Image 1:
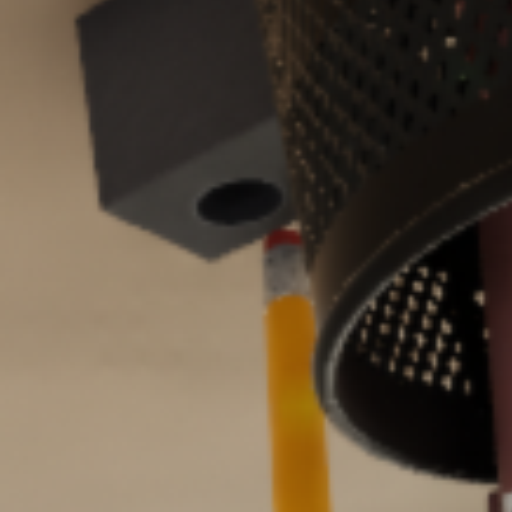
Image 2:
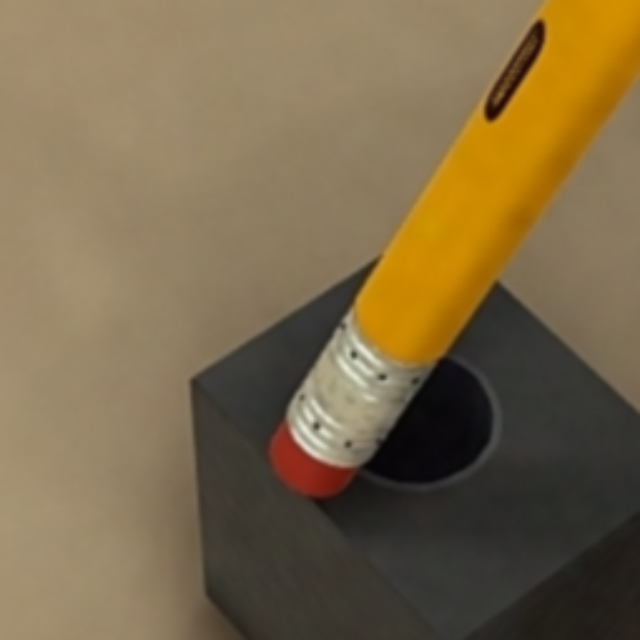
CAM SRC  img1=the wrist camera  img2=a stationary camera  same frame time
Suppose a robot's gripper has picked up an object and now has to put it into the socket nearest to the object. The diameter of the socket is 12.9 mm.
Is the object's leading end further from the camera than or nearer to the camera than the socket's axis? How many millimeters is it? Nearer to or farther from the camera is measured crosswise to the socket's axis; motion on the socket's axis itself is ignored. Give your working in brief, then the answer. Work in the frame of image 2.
Image 2: leading end at [307, 465], socket at [412, 415]
Image 1: leading end at [285, 243], socket at [239, 202]
Let g be the gap along the axis, d the offset away from image 2's camera, and s the offset to the right in image 2
s ≈ -8.1 mm
In image 2 it looks -4.4 mm out along the axis: 0.56 g + 0.83 d + 0.03 s = -4.4
In image 1 it looks 7.3 mm out along the axis: 0.86 g - 0.08 d - 0.5 s = 7.3
Solving: g = 3.1 mm, d = -7.1 mm
=> Nearer, 7.1 mm
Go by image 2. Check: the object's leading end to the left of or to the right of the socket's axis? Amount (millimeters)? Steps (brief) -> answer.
Leading end at [307, 465], socket at [412, 415]
Gap along the axis ≈ 3.1 mm
Pushed straight in, it lands at [307, 487]
Its miss has a component of 102.4 px to the left
Scale that way ≈ 12.72 px/mm
Offset = 102.4 / 12.72 = 8.1 mm
=> Left, 8.1 mm
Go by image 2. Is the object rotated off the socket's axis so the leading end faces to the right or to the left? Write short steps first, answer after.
Leading end at [307, 465]
30 mm back along its center line: [485, 197]
If it were straight, that would be at [309, 215]
The difference has a component of 176.4 px to the right
At about 15.2 px/mm, that's 176.4 / 15.2 = 11.6 mm
Its back end leans asin(11.6 / 30) = 23° that way, so its leading end points to the left
=> Left
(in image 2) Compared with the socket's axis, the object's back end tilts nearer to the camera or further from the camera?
Further
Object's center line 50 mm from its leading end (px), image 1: [300, 477]
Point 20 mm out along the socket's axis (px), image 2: [425, 259]
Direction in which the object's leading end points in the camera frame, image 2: [-0.39, 0.58, 0.72]
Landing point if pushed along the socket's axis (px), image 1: [282, 226]
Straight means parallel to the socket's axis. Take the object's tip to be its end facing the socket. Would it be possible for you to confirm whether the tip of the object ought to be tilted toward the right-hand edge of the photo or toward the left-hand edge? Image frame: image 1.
It ought to be tilted toward the left-hand edge.
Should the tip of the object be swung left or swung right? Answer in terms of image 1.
It should be swung left.
